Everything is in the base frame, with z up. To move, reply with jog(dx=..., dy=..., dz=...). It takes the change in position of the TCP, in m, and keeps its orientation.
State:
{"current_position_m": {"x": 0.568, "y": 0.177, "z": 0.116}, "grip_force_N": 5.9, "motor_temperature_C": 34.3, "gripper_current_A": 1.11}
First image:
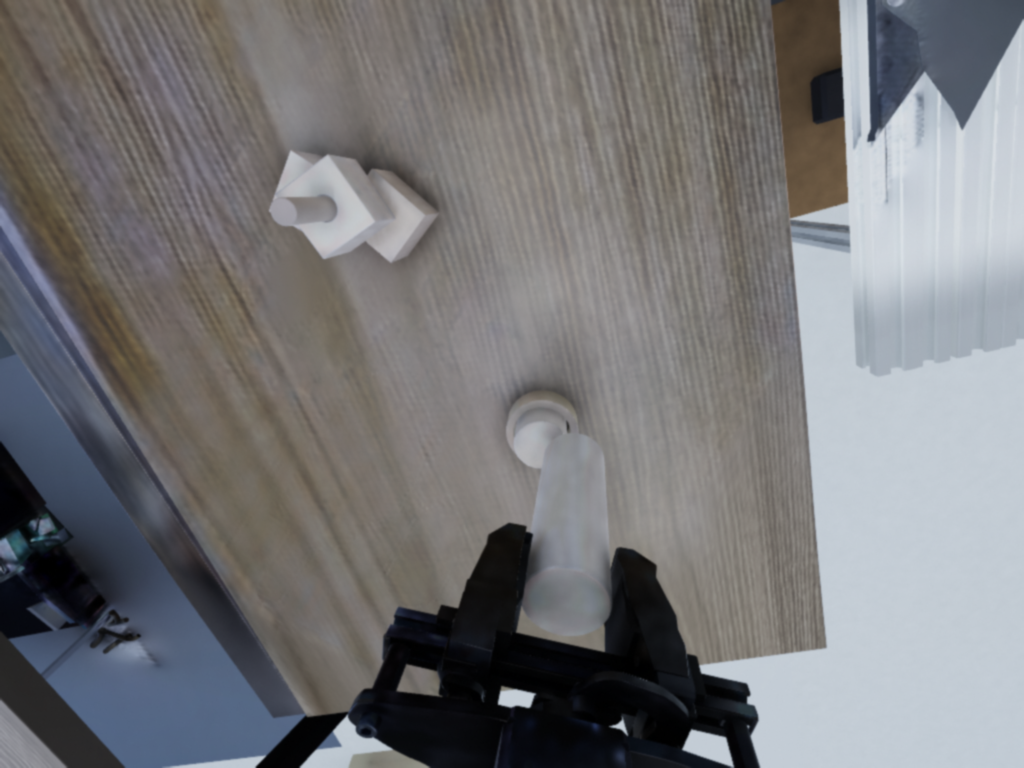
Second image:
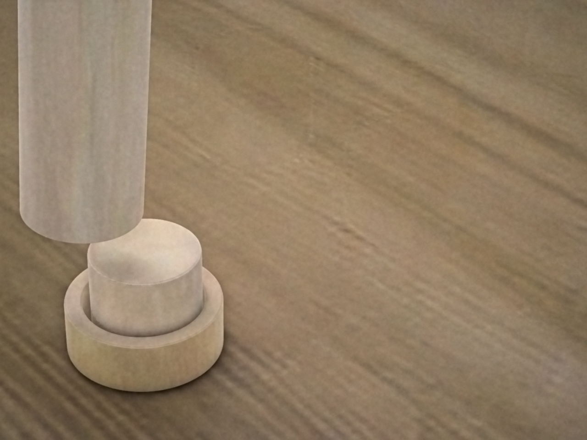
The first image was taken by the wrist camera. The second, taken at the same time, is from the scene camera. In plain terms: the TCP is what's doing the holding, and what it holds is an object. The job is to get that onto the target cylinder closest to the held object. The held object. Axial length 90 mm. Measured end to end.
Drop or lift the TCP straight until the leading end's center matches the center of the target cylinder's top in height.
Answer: jog(dx=0.000, dy=0.000, dz=-0.019)
